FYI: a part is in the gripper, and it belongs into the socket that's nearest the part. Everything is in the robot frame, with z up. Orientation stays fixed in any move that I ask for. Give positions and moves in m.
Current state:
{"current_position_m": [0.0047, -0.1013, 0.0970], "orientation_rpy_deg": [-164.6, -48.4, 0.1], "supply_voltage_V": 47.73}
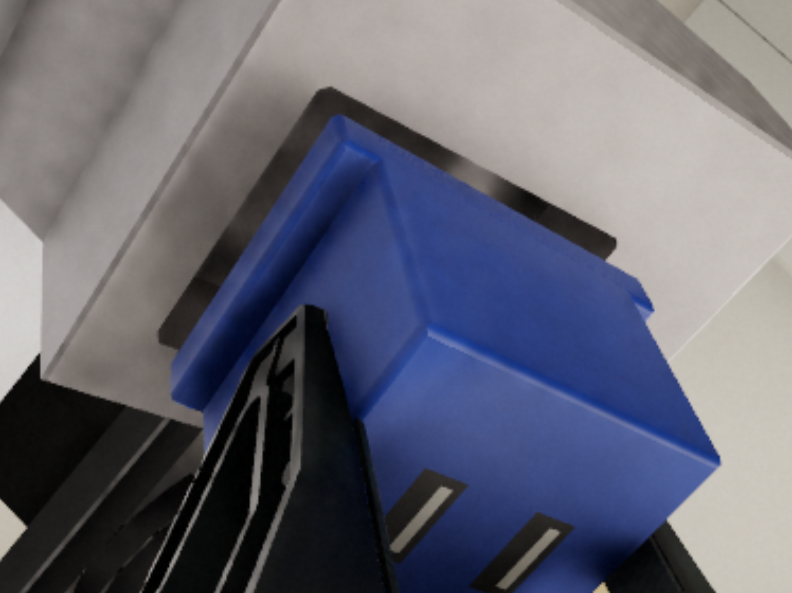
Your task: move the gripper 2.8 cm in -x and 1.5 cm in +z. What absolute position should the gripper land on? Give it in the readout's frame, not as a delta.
[-0.0233, -0.1013, 0.1120]
